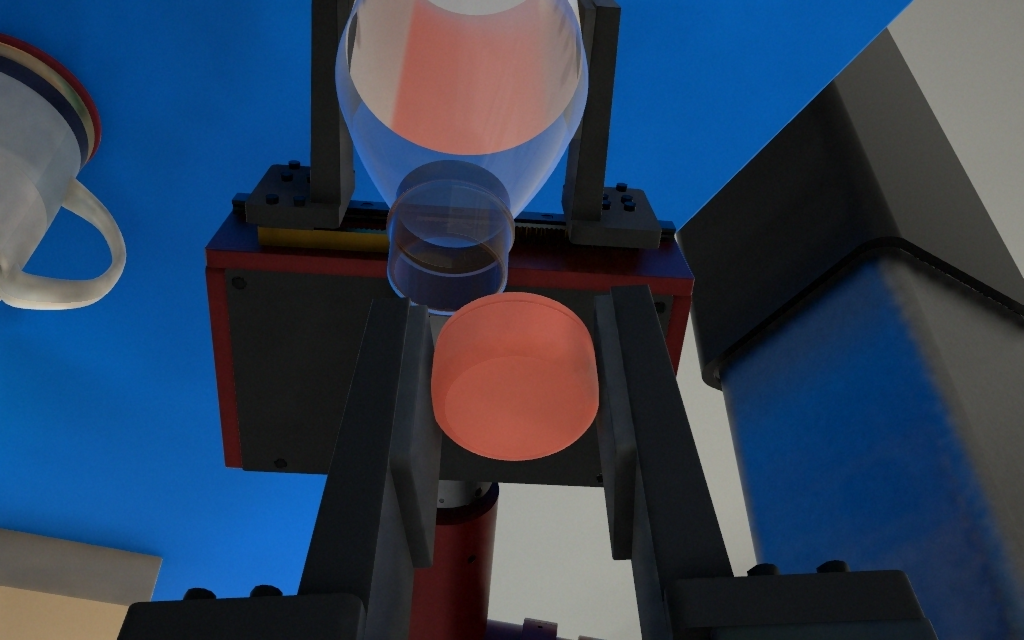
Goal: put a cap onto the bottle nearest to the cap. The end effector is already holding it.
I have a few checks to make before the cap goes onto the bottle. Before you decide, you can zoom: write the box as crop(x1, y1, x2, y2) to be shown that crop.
crop(230, 90, 730, 590)
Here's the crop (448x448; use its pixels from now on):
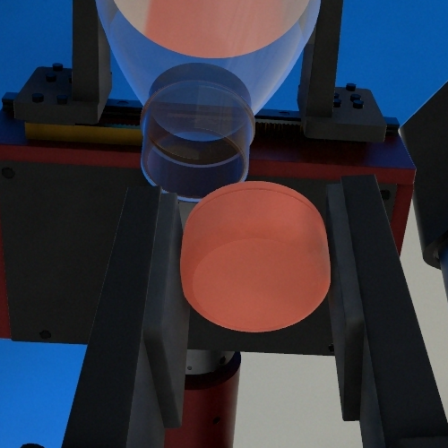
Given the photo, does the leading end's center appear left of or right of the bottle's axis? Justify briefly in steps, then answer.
Leading end at [254, 235], bottle at [194, 166]
Gap along the axis ≈ 24.4 mm
Pushed straight on, it lands at [254, 152]
Its miss has a component of 59.2 px right
Scale that way ≈ 4.3 px/mm
Offset = 59.2 / 4.3 = 13.8 mm
Answer: Right
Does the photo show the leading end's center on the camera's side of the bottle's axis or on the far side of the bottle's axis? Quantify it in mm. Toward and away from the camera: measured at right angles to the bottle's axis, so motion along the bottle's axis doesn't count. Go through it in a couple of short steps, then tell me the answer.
Leading end at [254, 235], bottle at [194, 166]
Gap along the axis ≈ 24.4 mm
Pushed straight on, it lands at [254, 152]
Its miss has a component of 16.0 px towards the camera
Scale that way ≈ 3.0 px/mm
Offset = 16.0 / 3.0 = 5.3 mm
Answer: Camera's side, 5.3 mm
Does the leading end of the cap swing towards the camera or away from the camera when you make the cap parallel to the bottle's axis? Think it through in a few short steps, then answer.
If it were straight, the cap would be seen about 51° from end-on
It's seen about 41° from end-on
Its back end leans 51 - 41 = 10° towards the camera, so its leading end points away from the camera
Answer: Towards
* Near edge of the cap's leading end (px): [258, 178]
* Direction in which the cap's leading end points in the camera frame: [0.00, -0.63, 0.78]
